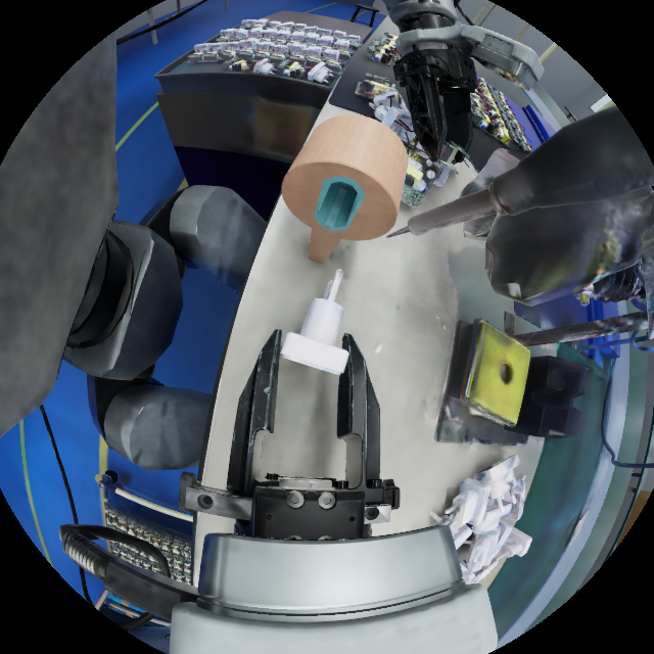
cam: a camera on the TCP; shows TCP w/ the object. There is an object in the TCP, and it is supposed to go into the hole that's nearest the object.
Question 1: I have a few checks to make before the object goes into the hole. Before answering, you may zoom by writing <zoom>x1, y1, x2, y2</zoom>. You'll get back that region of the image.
<zoom>180, 140, 450, 410</zoom>
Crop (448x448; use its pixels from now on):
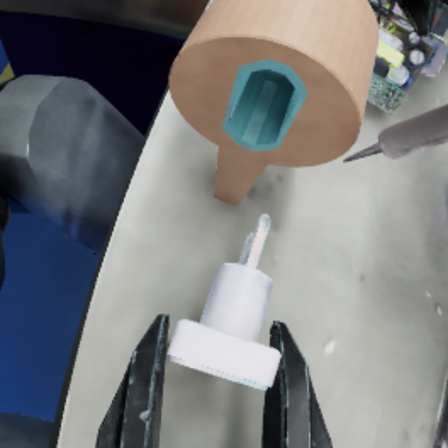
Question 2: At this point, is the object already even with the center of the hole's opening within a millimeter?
No
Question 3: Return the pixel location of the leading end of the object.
(259, 225)
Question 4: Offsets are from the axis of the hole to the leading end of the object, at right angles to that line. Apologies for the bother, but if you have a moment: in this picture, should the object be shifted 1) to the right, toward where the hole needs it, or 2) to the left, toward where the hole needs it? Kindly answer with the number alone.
2
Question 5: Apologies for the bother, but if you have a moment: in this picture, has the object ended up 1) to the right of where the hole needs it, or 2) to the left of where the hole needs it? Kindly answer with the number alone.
1
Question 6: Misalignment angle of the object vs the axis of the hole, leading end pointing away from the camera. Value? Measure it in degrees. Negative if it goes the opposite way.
-1.7
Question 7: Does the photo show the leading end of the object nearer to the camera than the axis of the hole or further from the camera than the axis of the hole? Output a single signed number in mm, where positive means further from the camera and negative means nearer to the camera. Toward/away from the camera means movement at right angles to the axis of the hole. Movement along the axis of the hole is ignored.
24
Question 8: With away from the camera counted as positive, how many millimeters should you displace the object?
-24 mm
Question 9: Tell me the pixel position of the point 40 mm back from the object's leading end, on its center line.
(220, 346)
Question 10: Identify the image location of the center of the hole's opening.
(260, 111)
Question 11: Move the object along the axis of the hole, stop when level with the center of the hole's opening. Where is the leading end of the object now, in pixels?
(279, 164)
